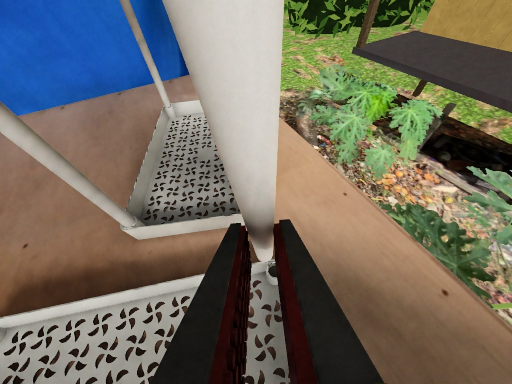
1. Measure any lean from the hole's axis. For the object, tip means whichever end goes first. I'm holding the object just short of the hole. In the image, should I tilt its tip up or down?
Down
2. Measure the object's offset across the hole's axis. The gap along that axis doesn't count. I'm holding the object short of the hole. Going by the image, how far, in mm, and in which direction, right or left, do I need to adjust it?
8.6 mm, right
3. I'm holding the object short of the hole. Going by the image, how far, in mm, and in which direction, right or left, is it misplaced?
8.6 mm, left
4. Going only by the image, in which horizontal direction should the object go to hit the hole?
Rightward
